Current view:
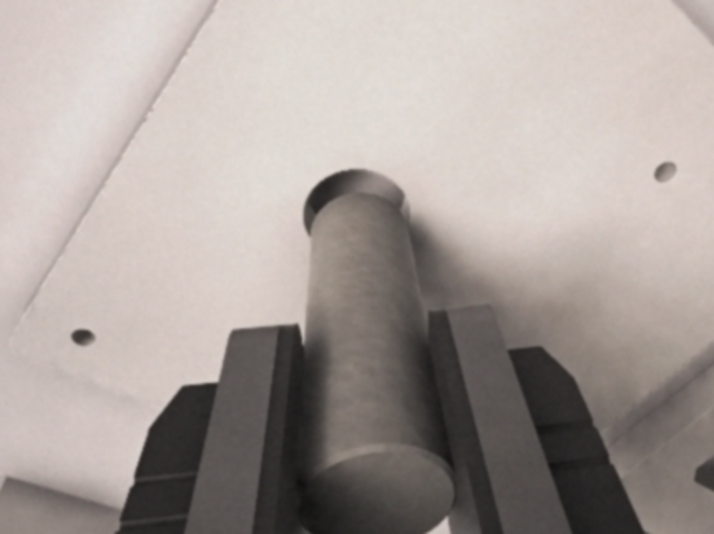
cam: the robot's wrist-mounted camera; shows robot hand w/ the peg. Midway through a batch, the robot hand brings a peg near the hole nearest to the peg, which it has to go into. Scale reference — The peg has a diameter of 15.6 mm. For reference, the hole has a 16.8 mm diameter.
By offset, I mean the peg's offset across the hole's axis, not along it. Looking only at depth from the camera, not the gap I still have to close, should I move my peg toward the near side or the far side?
Toward the near side.
